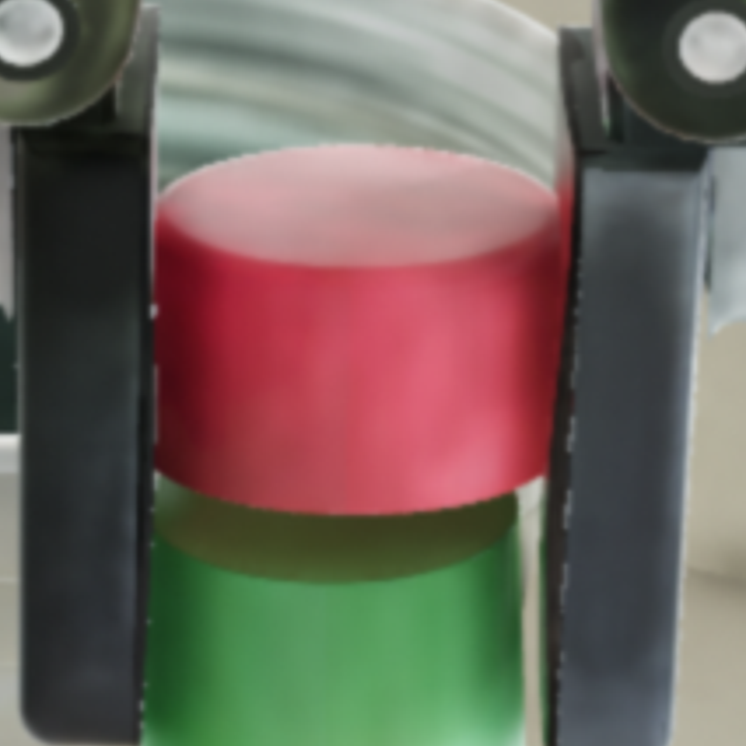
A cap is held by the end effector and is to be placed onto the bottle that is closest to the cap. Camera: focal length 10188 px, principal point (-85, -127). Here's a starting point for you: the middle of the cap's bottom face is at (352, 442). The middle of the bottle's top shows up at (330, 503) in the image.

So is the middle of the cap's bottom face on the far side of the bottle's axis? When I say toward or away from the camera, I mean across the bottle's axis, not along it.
Yes
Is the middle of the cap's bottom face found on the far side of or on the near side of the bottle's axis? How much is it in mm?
Far side, 1 mm
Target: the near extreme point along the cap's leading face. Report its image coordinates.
(352, 517)
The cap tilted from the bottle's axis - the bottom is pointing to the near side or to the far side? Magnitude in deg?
Near side, 4°
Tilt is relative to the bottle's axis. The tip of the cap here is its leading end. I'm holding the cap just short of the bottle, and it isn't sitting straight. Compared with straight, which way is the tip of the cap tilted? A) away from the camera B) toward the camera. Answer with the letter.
B
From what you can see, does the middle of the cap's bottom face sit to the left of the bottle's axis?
No
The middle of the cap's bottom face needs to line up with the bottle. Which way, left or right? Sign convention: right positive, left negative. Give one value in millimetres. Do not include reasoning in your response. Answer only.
-1
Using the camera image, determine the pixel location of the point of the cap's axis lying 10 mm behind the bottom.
(353, 273)
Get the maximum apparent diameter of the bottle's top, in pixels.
378 px
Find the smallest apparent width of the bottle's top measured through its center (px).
157 px
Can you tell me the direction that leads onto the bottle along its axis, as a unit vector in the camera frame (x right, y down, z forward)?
[0.02, 0.93, 0.36]
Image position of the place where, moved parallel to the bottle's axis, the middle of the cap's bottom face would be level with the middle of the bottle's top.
(352, 494)
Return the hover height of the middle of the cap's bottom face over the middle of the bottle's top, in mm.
3 mm
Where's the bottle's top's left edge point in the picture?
(139, 503)
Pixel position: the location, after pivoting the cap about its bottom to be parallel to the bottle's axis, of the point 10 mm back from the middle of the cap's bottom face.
(352, 278)
